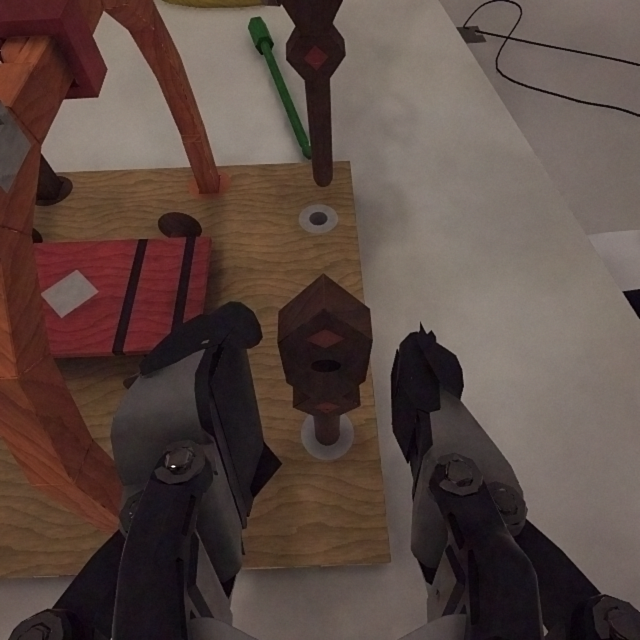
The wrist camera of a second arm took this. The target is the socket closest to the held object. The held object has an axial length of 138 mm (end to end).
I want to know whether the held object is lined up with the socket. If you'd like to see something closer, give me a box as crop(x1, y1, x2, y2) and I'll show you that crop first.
crop(280, 80, 430, 230)
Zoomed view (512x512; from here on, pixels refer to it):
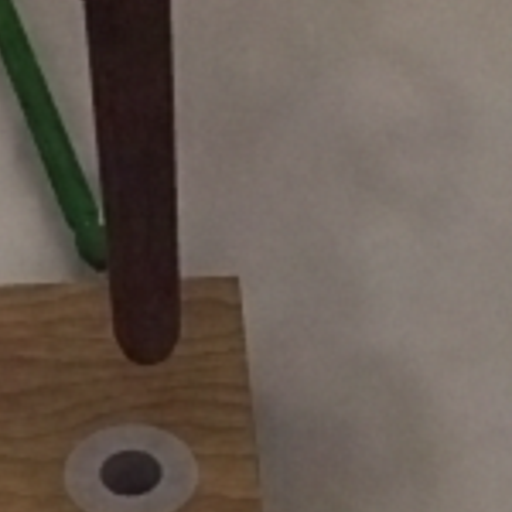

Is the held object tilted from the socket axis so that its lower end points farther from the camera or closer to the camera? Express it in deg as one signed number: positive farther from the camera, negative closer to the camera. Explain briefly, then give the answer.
Lower end at (148, 345)
50 mm back along its center line: (131, 76)
If it were straight, that would be at (142, 49)
The difference has a component of 24.1 px closer to the camera
At about 4.48 px/mm, that's 24.1 / 4.48 = 5.4 mm
Its rear end leans asin(5.4 / 50) = 6° that way, so its lower end points farther from the camera
Answer: 6

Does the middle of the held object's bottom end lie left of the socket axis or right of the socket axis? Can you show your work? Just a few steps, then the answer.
Lower end at (148, 345), socket at (131, 472)
Gap along the axis ≈ 28.0 mm
Pushed straight in, it lands at (150, 469)
Its miss has a component of 19.5 px right
Scale that way ≈ 5.57 px/mm
Offset = 19.5 / 5.57 = 3.5 mm
Answer: Right
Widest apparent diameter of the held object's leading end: 58 px
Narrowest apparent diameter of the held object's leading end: 45 px
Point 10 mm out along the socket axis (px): (129, 431)
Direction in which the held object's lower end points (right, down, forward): [0.05, 0.41, 0.91]
